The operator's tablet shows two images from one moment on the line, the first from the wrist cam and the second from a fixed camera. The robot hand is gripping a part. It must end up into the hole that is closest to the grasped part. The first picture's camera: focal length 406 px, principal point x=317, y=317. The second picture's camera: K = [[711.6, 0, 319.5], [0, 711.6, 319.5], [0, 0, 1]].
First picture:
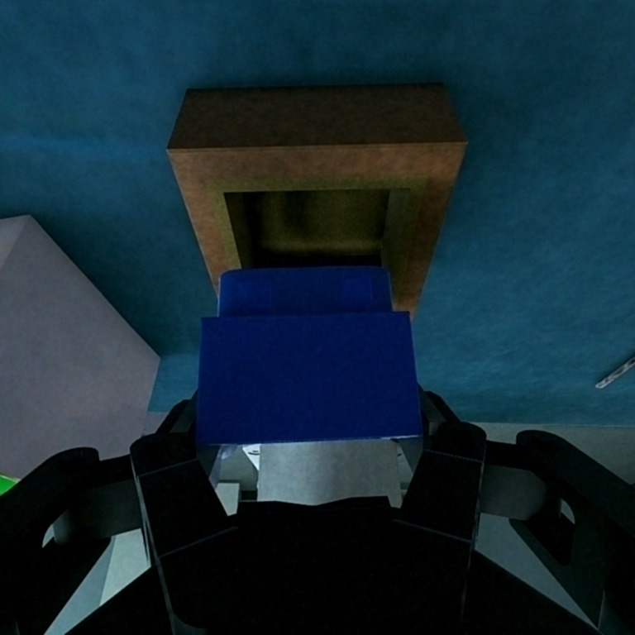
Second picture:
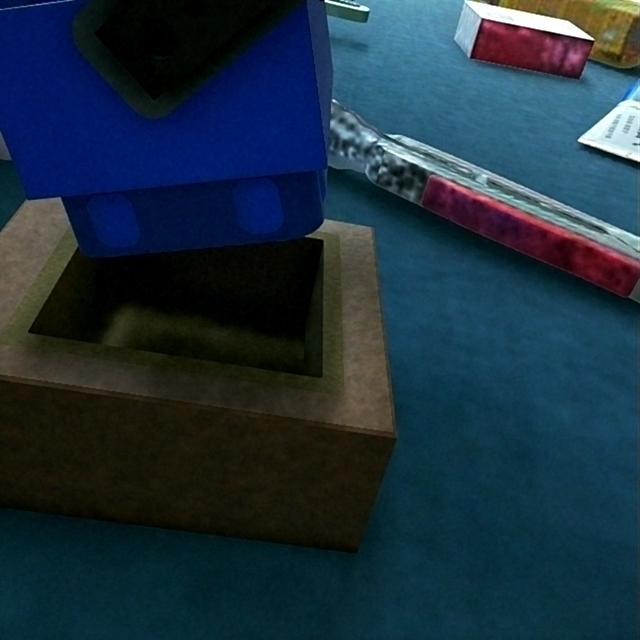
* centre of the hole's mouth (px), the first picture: x=318, y=256
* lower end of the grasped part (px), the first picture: x=305, y=297
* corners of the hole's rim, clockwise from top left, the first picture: x=223, y=192, x=410, y=187, x=387, y=302, x=250, y=305
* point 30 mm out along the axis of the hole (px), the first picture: x=319, y=312
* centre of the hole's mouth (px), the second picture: x=199, y=278
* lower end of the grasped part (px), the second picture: x=215, y=192
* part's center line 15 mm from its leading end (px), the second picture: x=201, y=136
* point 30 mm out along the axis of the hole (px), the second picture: x=211, y=176
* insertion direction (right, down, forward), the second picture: [-0.19, 0.80, 0.56]
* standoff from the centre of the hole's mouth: 23.2 mm
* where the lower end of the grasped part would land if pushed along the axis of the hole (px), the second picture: x=206, y=268
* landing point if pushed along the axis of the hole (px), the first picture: x=305, y=254

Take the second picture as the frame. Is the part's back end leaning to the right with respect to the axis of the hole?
no

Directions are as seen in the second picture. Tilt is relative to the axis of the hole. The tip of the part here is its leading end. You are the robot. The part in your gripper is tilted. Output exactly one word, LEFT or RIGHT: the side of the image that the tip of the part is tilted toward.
RIGHT

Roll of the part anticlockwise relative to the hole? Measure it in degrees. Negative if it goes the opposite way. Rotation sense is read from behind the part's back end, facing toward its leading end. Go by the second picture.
-1

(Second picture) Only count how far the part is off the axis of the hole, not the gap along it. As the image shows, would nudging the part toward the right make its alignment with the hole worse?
Yes

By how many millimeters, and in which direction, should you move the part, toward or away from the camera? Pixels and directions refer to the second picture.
5.4 mm toward the camera

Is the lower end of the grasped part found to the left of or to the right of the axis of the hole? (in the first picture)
left

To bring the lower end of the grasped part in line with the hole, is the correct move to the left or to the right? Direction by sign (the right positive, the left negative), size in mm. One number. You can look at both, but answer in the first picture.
5.5
